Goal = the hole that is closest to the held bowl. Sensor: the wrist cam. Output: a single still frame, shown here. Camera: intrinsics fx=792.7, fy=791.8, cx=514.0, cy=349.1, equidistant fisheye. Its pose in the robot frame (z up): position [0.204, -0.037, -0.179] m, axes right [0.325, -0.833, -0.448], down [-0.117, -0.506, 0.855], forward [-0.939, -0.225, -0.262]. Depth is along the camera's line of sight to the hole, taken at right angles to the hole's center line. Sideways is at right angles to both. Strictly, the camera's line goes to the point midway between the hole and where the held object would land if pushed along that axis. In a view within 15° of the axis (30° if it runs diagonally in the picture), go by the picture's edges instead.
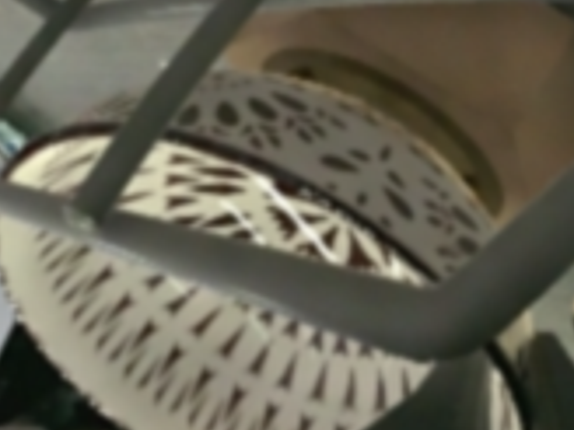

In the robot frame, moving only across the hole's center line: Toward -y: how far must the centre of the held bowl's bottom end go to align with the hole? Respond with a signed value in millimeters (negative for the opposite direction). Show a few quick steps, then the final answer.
Move to the right ≈ 0.5 mm, along [-0.06, -1.00, 0.00]
Move away from the viewer ≈ 0.4 mm, along [-1.00, 0.06, 0.00]
y: 0.5 × -1.0 + 0.4 × 0.06 = -0.5 mm
Final answer: 0.5
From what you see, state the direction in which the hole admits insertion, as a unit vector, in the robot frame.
[0.00, 0.00, -1.00]
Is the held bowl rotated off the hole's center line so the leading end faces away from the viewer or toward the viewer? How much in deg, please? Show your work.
If it were straight, the held bowl would be seen about 70° from end-on
It's seen about 47° from end-on
Its back end leans 70 - 47 = 23° toward the viewer, so its leading end points away from the viewer
Final answer: away, 23°
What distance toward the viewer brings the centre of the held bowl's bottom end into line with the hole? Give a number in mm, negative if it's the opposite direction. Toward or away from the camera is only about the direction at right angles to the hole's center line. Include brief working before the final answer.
Leading end at (353, 176), hole at (377, 144)
Gap along the axis ≈ 10.0 mm
Pushed straight in, it lands at (375, 142)
Its miss has a component of 0.7 px toward the viewer
Scale that way ≈ 1.66 px/mm
Offset = 0.7 / 1.66 = 0.4 mm
Final answer: -0.4
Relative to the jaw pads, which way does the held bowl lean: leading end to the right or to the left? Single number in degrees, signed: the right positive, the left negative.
14
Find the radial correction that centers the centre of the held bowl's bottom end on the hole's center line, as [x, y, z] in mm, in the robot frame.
[-0.4, -0.5, 0.0]
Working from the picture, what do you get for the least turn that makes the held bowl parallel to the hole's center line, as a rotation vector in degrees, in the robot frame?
[-2, -23, 0]
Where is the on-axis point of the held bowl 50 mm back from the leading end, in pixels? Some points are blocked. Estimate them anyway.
(255, 338)
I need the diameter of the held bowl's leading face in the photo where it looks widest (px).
204 px
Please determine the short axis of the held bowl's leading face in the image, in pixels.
143 px
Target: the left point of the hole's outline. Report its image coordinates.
(281, 83)
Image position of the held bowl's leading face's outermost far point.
(319, 231)
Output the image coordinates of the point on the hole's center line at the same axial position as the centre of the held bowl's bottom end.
(355, 178)
